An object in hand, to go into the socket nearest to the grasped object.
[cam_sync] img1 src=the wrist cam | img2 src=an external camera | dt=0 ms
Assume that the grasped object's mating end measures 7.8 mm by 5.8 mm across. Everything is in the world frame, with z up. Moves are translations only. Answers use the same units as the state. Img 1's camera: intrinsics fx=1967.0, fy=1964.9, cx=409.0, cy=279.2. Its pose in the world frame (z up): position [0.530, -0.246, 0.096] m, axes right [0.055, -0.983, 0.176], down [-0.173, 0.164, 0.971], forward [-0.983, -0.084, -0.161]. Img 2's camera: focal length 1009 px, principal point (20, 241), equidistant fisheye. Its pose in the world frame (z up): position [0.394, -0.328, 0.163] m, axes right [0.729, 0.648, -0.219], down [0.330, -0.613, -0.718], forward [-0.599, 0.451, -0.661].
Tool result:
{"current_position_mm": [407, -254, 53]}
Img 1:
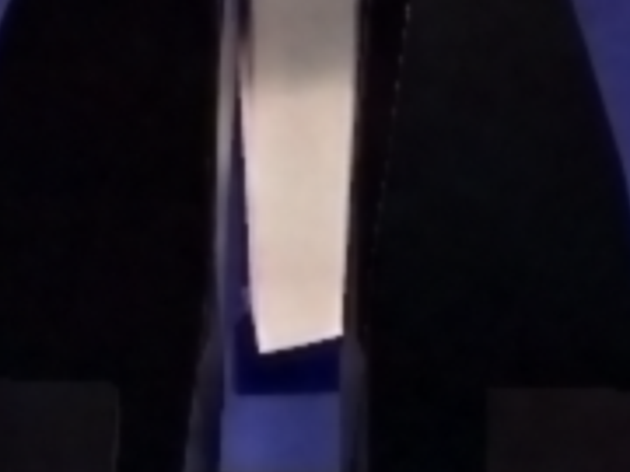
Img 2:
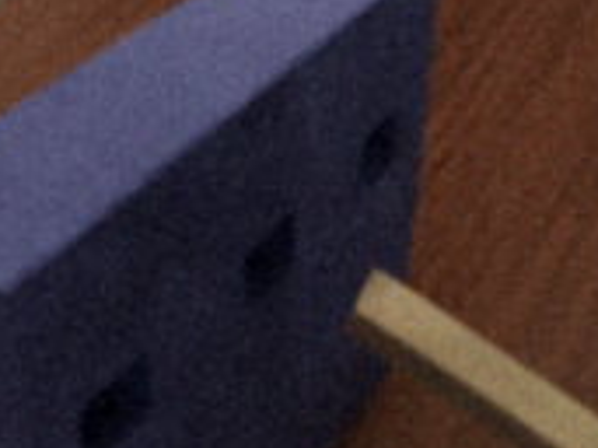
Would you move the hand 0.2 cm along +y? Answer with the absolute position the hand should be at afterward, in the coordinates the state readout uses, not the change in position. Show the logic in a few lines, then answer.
Now at [407, -254, 53]
Move by [0, 2, 0]
x: 407 + 0 = 407
y: -254 + 2 = -252
z: 53 + 0 = 53
Answer: [407, -252, 53]
